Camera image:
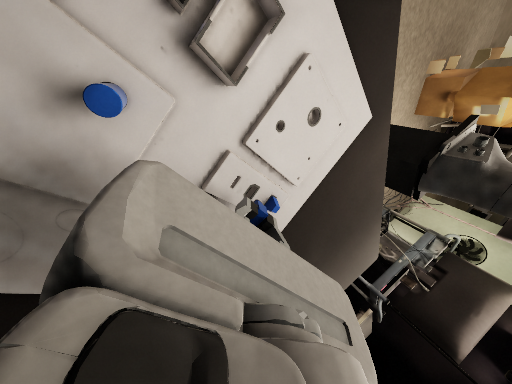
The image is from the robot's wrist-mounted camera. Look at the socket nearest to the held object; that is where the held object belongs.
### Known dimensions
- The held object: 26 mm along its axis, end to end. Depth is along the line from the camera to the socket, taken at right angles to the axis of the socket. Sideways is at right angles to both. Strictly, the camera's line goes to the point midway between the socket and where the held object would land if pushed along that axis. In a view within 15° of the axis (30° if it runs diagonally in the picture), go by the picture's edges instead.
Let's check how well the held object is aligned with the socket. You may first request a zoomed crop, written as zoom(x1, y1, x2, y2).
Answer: zoom(200, 120, 300, 220)
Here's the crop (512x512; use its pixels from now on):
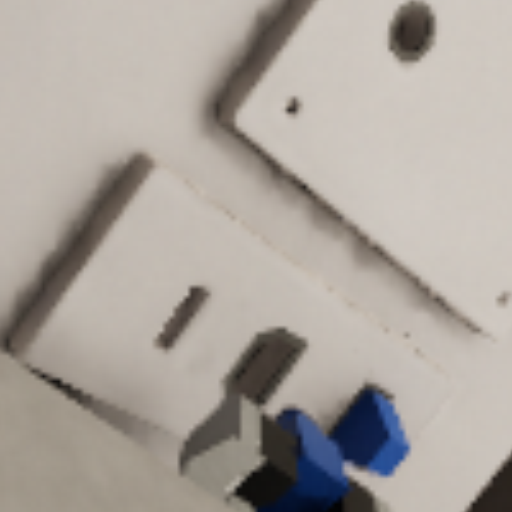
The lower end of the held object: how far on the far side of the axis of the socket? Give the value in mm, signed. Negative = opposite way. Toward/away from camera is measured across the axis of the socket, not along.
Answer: -5.4
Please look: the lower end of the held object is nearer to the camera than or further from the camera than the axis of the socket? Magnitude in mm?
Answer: 5.4 mm nearer
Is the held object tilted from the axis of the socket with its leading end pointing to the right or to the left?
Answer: Right
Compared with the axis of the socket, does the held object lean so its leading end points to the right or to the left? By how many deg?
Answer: 16 degrees right
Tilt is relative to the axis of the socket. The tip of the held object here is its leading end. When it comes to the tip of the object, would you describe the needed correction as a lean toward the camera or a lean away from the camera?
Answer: Toward
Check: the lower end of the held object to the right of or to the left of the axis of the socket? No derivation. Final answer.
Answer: Left
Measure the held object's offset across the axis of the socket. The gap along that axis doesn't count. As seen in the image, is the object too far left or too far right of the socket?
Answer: Too far left
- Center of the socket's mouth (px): [261, 369]
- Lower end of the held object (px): [277, 437]
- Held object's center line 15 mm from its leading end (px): [284, 475]
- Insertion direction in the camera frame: [-0.48, -0.46, 0.75]
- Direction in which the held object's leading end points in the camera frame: [-0.09, -0.45, 0.89]
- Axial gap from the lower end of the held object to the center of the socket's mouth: 26.3 mm
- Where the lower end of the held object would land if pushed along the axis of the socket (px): [225, 379]
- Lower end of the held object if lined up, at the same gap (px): [316, 425]
